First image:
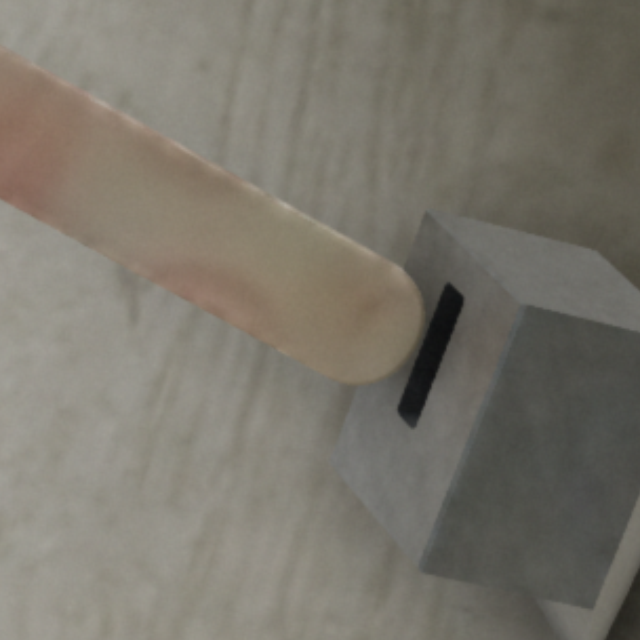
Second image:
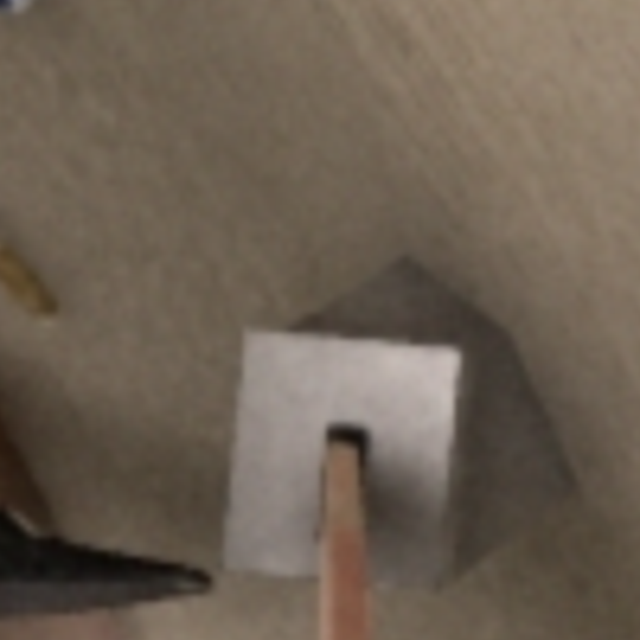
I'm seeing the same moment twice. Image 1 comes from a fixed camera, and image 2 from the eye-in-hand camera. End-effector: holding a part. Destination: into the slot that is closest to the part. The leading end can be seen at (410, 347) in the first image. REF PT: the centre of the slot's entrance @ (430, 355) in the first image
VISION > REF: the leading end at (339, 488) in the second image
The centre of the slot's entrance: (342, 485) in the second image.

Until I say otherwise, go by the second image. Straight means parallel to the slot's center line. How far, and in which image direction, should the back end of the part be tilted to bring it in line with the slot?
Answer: 7.6° to the left
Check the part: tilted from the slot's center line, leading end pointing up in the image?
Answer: Yes
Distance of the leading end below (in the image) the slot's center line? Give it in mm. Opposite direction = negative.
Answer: 0.4
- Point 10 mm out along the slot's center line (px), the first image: (350, 336)
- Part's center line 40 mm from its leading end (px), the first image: (104, 179)
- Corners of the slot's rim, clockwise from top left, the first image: (447, 279), (465, 298), (414, 431), (396, 411)
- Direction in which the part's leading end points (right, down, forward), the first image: [0.83, 0.45, 0.32]
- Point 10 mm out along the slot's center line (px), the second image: (332, 485)
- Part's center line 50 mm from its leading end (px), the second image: (342, 597)
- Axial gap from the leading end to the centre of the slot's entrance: 2.7 mm
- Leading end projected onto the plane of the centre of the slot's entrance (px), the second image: (342, 488)
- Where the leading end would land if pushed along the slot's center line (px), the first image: (431, 352)
